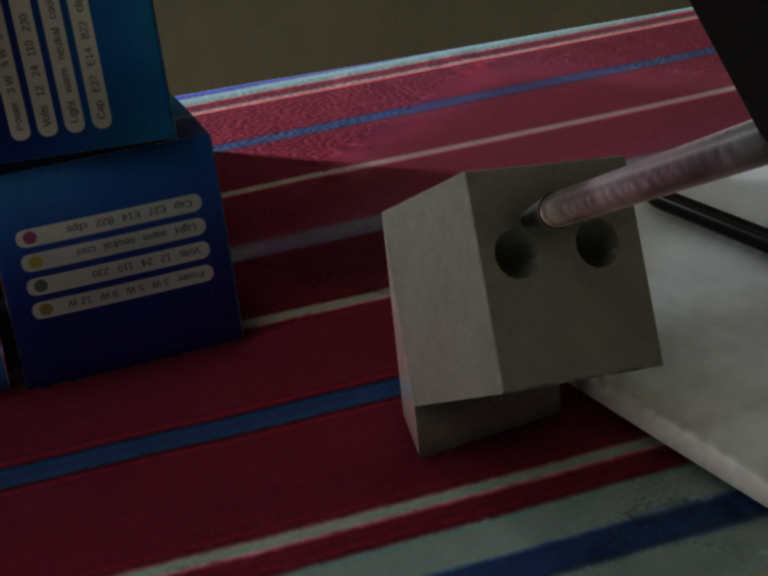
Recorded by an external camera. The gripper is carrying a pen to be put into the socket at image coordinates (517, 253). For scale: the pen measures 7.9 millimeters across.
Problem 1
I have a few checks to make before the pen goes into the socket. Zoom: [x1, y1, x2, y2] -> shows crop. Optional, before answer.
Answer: [440, 110, 660, 330]
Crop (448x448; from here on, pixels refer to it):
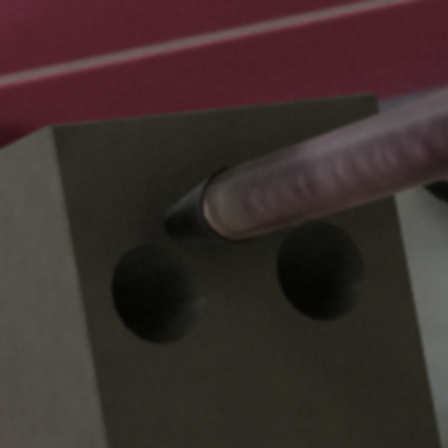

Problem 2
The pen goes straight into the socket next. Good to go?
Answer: No. Tilt the pen's tail end 9° away from the camera, pivoting on its leading end. Move the pen 6.3 mm down in the image and 4.5 mm towards the camera. Then guide it straight in.
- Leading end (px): x=177, y=224
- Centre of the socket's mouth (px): x=158, y=291
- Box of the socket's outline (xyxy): [112, 240, 204, 343]
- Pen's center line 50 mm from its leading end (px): x=372, y=159
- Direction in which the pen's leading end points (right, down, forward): [-0.26, 0.07, 0.96]
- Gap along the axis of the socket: 1.0 mm
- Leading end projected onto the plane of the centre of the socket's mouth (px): x=173, y=226
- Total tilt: 9°
